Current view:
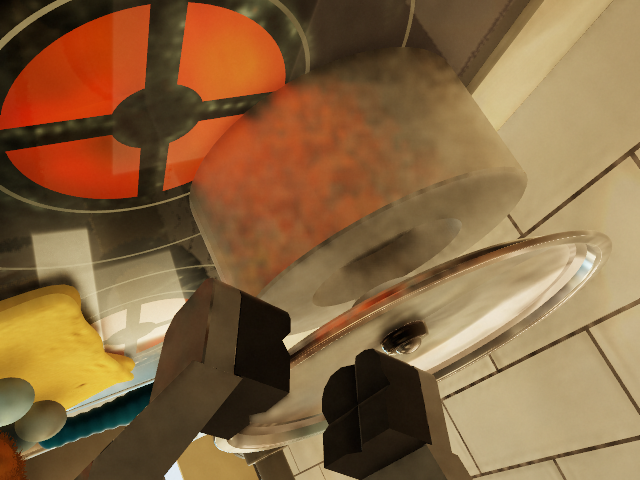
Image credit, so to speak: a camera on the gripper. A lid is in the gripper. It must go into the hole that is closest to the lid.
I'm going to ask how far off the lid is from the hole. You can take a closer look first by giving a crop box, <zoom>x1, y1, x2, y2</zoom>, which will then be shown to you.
<zoom>240, 180, 540, 480</zoom>
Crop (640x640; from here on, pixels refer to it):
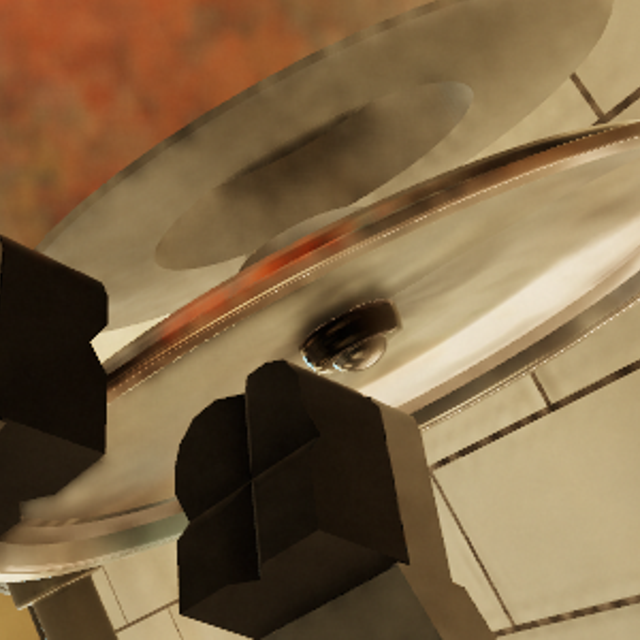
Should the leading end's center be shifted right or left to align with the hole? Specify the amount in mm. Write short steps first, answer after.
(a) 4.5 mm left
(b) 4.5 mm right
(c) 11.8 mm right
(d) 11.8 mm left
Leading end at [305, 248], hole at [314, 182]
Gap along the axis ≈ 6.8 mm
Pushed straight in, it lands at [277, 196]
Its miss has a component of 39.4 px left
Scale that way ≈ 8.69 px/mm
Offset = 39.4 / 8.69 = 4.5 mm
So: b
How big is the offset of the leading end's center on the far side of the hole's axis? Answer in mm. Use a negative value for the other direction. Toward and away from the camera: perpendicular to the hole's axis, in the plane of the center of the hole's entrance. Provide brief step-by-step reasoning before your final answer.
Leading end at [305, 248], hole at [314, 182]
Gap along the axis ≈ 6.8 mm
Pushed straight in, it lands at [277, 196]
Its miss has a component of 5.2 px to the near side
Scale that way ≈ 2.1 px/mm
Offset = 5.2 / 2.1 = 2.5 mm
So: -2.5
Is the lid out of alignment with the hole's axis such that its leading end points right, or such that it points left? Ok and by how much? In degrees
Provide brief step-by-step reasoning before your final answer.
Leading end at [305, 248]
10 mm back along its center line: [346, 326]
If it were straight, that would be at [348, 327]
The difference has a component of 0.6 px left
At about 9.16 px/mm, that's 0.6 / 9.16 = 0.1 mm
Its back end leans asin(0.1 / 10) = 1° that way, so its leading end points right
So: Right, 1°
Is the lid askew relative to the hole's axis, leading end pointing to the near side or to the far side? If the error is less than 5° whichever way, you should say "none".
Far side
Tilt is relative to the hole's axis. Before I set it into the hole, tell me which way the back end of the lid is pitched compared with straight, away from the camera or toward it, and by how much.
Toward the camera by 7°
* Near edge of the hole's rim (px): [293, 137]
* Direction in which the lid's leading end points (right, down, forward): [-0.40, -0.80, 0.44]
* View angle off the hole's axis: 76°
